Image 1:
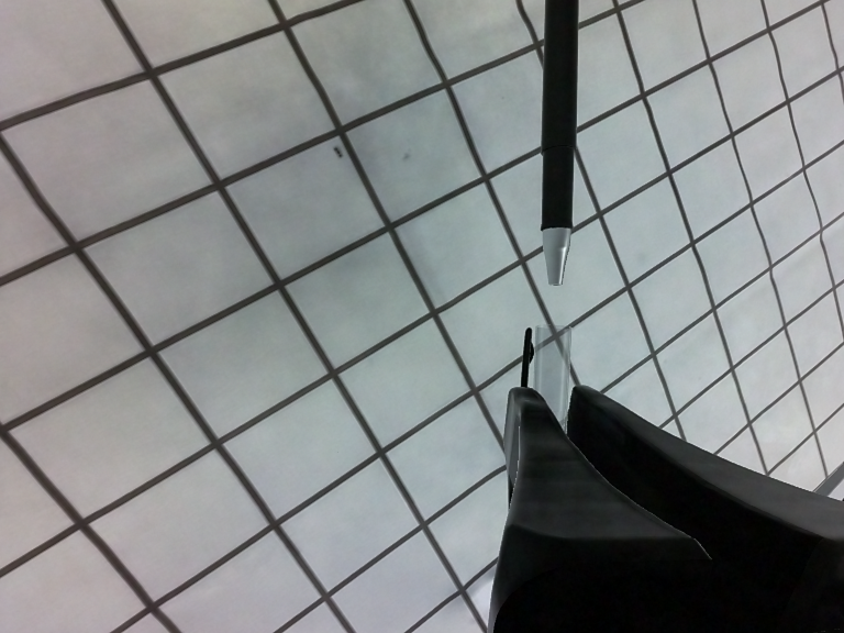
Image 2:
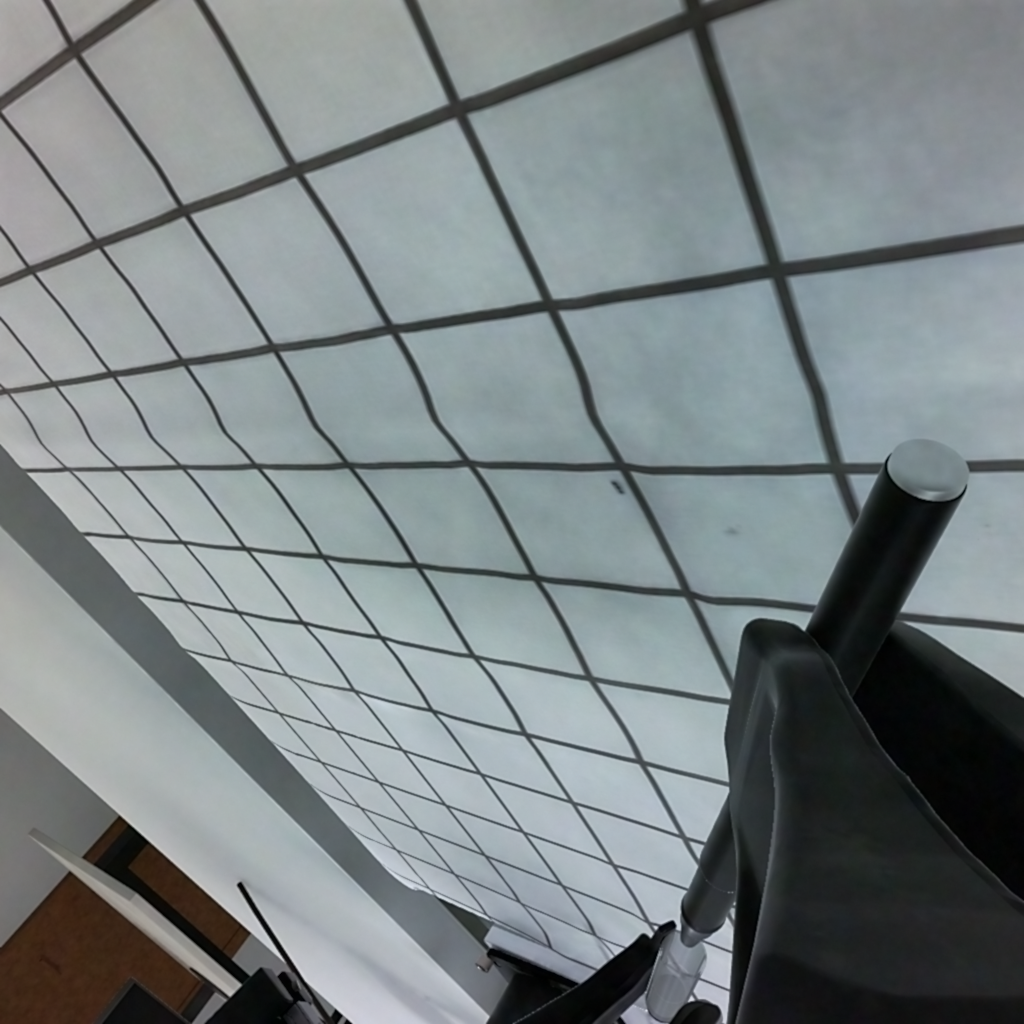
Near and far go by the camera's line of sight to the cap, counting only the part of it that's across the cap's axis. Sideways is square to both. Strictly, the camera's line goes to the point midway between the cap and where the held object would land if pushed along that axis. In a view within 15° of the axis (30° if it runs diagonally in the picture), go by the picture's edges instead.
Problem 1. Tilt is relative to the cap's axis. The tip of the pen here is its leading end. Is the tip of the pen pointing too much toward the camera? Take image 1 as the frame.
Yes

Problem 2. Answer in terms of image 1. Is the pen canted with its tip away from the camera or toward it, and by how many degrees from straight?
Tip toward the camera, 4.5°

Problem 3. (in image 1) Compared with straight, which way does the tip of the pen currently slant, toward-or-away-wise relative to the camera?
Toward the camera
